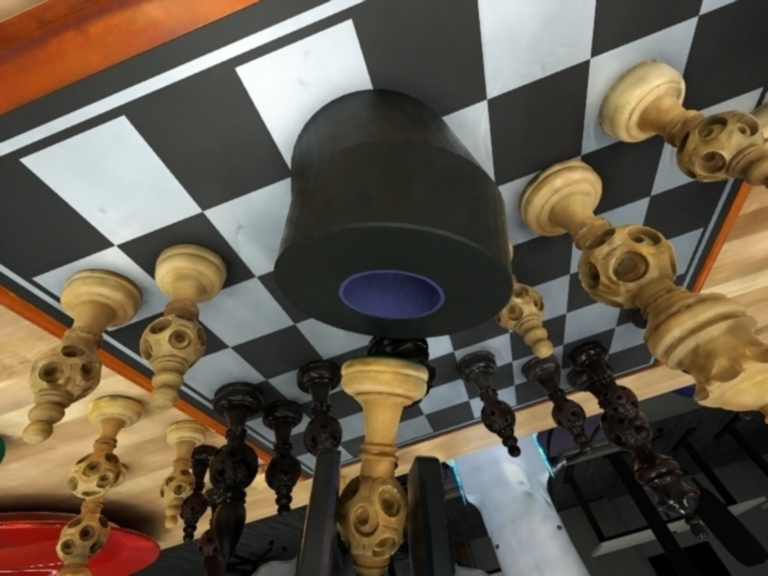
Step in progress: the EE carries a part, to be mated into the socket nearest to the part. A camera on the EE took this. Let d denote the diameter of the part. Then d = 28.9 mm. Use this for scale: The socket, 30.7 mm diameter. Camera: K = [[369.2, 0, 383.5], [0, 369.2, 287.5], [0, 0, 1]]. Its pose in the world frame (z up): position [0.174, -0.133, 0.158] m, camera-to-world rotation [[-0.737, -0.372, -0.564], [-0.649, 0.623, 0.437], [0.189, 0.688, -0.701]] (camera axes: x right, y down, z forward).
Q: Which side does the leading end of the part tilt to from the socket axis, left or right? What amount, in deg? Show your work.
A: Leading end at [385, 366]
50 mm back along its center line: [373, 543]
If it were straight, that would be at [371, 545]
The difference has a component of 2.4 px right
At about 3.62 px/mm, that's 2.4 / 3.62 = 0.7 mm
Its tail end leans asin(0.7 / 50) = 1° that way, so its leading end points left
Answer: 1 deg left

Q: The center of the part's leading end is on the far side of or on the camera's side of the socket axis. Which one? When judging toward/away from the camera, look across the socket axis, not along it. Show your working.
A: Leading end at [385, 366], socket at [391, 297]
Gap along the axis ≈ 17.0 mm
Pushed straight in, it lands at [388, 320]
Its miss has a component of 23.1 px away from the camera
Scale that way ≈ 1.26 px/mm
Offset = 23.1 / 1.26 = 18.3 mm
Answer: Far side

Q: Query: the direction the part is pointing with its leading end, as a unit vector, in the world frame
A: [0.05, -0.42, -0.91]

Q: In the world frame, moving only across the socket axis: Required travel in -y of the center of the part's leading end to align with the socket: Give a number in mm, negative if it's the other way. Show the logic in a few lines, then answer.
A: Move right ≈ 0.2 mm, along [-0.75, -0.61, 0.26]
Move away from the camera ≈ -18.3 mm, along [-0.66, 0.69, -0.29]
y: 0.2 × -0.61 + -18.3 × 0.69 = -12.7 mm
Answer: 12.7

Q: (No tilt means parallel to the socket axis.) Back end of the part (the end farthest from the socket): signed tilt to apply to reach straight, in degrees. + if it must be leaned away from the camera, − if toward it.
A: -3°

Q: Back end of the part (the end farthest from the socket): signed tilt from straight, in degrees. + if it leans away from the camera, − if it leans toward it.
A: 3°

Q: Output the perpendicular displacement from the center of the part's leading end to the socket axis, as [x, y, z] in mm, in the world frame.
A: [12.0, -12.8, 5.4]

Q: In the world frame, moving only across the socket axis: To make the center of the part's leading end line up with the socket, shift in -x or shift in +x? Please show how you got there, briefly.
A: Move right ≈ 0.2 mm, along [-0.75, -0.61, 0.26]
Move away from the camera ≈ -18.3 mm, along [-0.66, 0.69, -0.29]
x: 0.2 × -0.75 + -18.3 × -0.66 = 11.9 mm
Answer: +x
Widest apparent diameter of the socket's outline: 98 px
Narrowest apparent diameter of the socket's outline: 44 px
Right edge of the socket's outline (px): [440, 301]
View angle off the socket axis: 63 deg
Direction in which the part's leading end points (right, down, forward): [0.07, -0.90, 0.43]
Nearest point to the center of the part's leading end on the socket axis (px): [387, 348]
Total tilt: 3 deg
